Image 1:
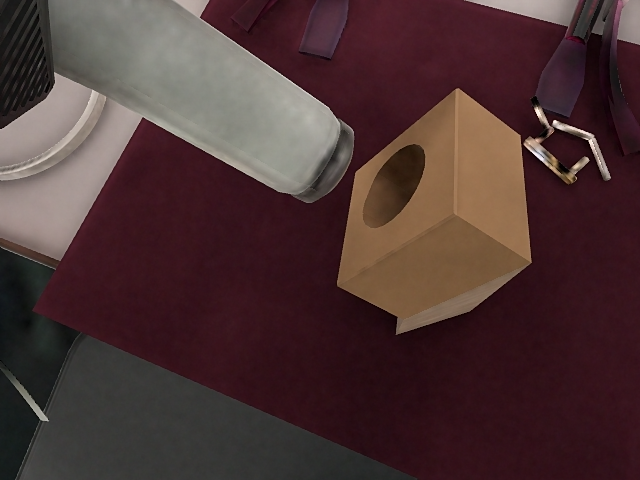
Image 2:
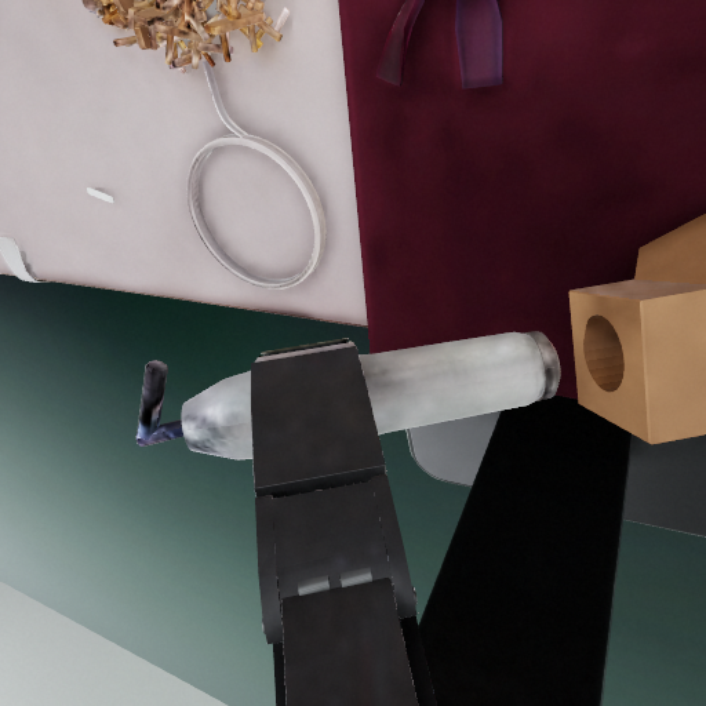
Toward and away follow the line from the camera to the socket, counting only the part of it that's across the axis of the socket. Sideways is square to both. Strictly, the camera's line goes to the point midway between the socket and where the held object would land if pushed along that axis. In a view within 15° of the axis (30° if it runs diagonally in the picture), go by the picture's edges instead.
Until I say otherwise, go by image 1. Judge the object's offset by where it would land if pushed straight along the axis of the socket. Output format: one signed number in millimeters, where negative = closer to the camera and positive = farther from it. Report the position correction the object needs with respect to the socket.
-2.1
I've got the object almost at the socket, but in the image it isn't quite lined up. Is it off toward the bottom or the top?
bottom
